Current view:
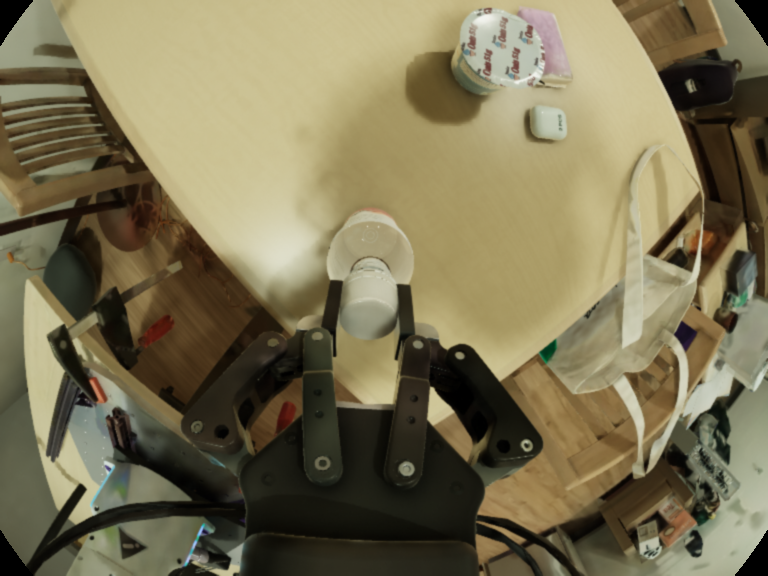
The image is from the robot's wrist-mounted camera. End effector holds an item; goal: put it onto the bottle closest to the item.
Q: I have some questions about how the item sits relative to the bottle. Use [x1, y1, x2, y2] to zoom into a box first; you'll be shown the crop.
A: [320, 250, 420, 350]
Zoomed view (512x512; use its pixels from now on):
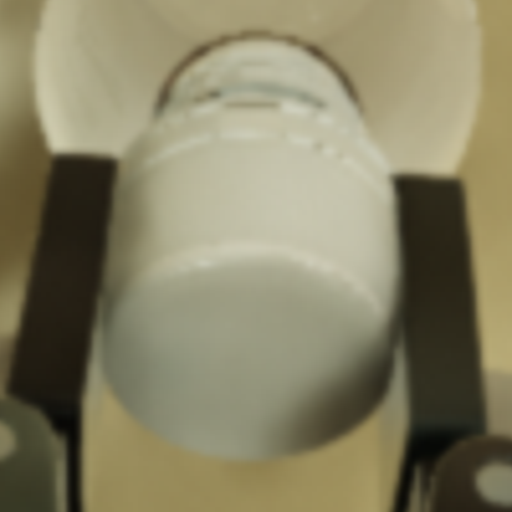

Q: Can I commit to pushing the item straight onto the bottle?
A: Not yet. Swing the item's rear end 20 degrees to the near side, pivoting on its leading end. Shift the item 1 mm to the near side. Then push it straight on.
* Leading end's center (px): [254, 214]
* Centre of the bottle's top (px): [257, 189]
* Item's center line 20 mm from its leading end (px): [248, 342]
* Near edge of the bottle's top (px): [257, 80]
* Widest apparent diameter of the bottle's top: 222 px
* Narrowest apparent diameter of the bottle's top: 210 px
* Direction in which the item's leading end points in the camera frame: [0.00, -0.62, 0.78]
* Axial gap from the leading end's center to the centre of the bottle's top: 7 mm
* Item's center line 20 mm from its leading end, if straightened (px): [254, 281]
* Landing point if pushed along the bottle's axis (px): [254, 194]
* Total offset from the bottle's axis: 1 mm
